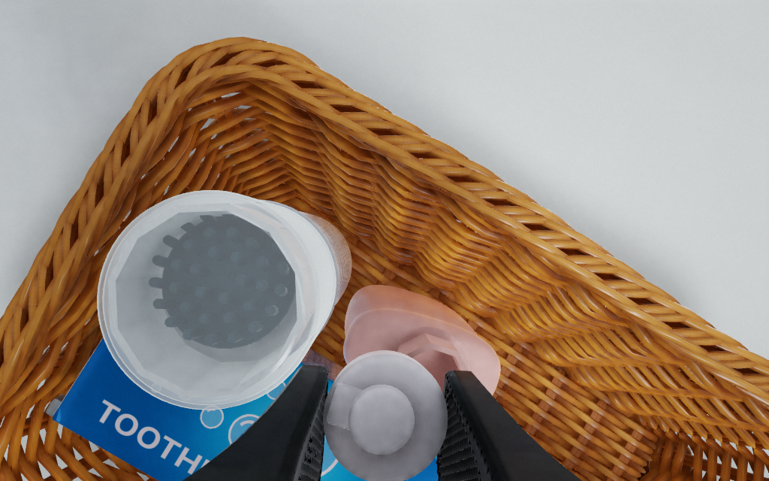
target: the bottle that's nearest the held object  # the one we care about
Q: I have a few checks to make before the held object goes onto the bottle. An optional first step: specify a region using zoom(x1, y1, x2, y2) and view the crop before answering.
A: zoom(250, 191, 540, 481)
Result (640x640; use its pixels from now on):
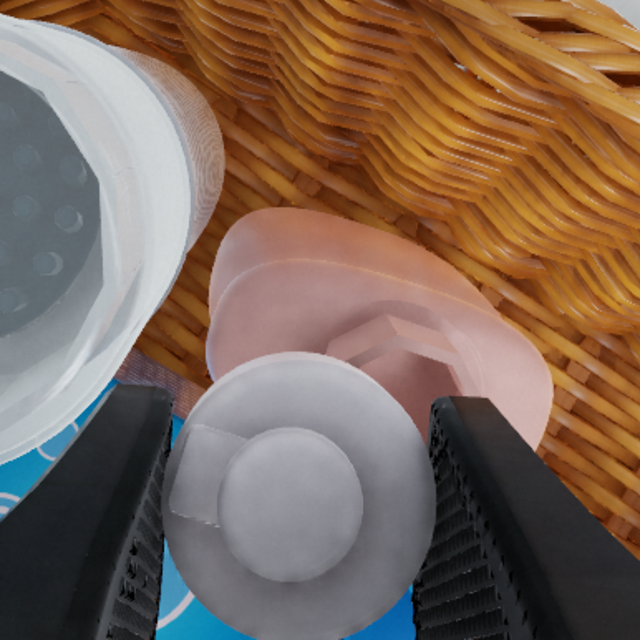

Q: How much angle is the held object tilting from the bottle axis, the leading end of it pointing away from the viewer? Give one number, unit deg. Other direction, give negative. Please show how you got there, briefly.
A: If it were straight, the held object would be seen about 18° from end-on
It's seen about 9° from end-on
Its tail end leans 18 - 9 = 9° toward the viewer, so its leading end points away from the viewer
Answer: 9
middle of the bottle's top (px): (403, 423)
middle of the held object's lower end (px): (295, 476)
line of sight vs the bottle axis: 17 deg
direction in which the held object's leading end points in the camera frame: [-0.03, 0.14, 0.99]
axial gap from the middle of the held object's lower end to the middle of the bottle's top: 13.9 mm
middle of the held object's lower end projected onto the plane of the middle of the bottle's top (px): (291, 437)
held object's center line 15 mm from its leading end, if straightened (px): (300, 529)
